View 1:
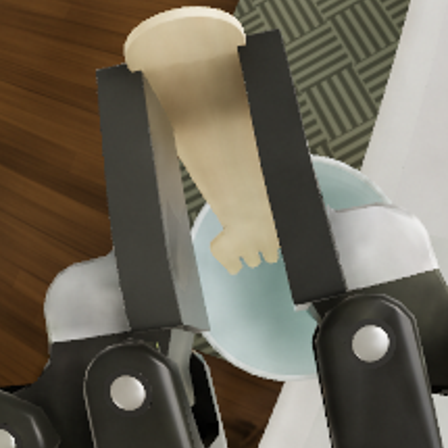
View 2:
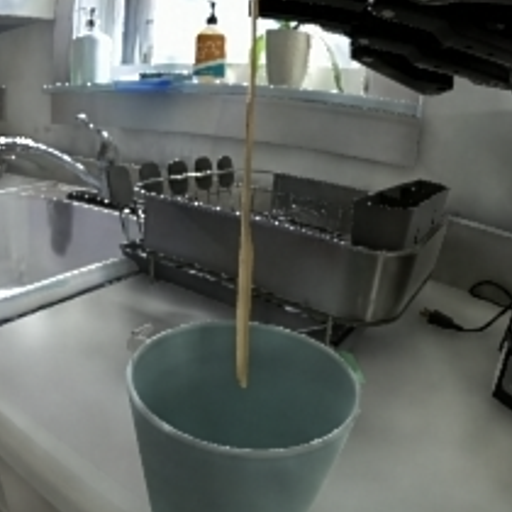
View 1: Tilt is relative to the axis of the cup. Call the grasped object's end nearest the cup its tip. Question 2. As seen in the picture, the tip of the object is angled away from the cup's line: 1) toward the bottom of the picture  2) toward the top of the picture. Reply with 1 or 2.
1
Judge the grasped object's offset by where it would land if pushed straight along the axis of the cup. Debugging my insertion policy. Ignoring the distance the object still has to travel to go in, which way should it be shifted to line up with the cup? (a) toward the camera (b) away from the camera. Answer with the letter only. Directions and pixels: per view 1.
a
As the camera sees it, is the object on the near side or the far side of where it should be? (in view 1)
the far side
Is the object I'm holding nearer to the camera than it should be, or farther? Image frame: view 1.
It's farther than it should be.
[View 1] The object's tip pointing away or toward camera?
away
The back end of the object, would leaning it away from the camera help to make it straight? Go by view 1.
Yes
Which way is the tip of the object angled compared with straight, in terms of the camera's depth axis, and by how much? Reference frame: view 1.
Away from the camera, 10°
